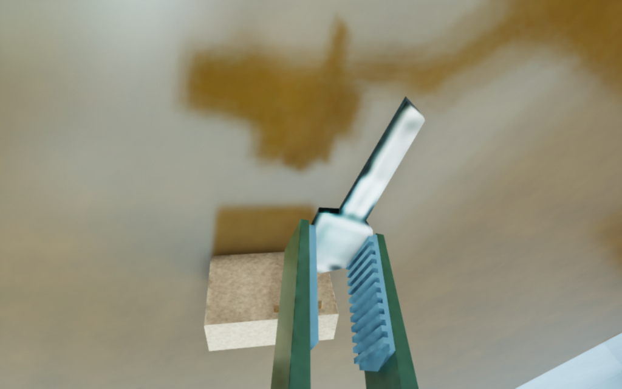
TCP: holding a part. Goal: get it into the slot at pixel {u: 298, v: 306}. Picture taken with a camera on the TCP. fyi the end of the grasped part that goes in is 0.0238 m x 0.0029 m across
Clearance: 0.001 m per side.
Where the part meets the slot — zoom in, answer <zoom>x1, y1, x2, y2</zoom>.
<zoom>130, 70, 440, 380</zoom>
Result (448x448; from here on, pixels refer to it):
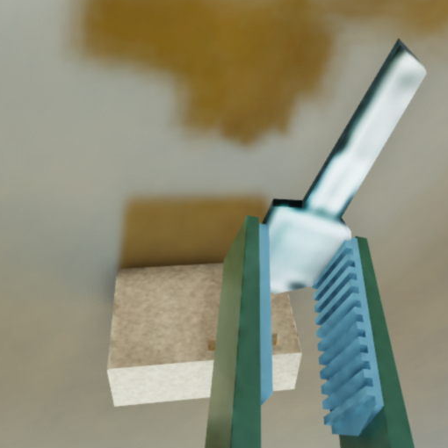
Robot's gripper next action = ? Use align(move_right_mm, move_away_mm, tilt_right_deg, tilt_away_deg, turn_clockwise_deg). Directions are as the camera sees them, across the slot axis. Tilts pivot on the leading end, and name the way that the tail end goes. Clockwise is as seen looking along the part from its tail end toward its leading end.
align(-6.8, -0.1, -14, 4, -12)
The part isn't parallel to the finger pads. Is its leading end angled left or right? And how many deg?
right, 0.4°
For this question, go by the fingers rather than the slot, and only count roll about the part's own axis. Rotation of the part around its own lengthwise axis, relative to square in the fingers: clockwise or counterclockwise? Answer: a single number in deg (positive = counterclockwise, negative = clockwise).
-7.1
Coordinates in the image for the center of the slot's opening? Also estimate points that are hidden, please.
(243, 341)
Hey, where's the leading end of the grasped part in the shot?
(269, 288)
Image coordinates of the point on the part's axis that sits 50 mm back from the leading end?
(331, 184)
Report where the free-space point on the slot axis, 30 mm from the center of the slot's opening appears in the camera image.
(248, 287)
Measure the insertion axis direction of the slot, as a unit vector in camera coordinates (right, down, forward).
[-0.07, 0.78, 0.62]
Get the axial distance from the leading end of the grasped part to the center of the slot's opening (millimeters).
30.6 mm
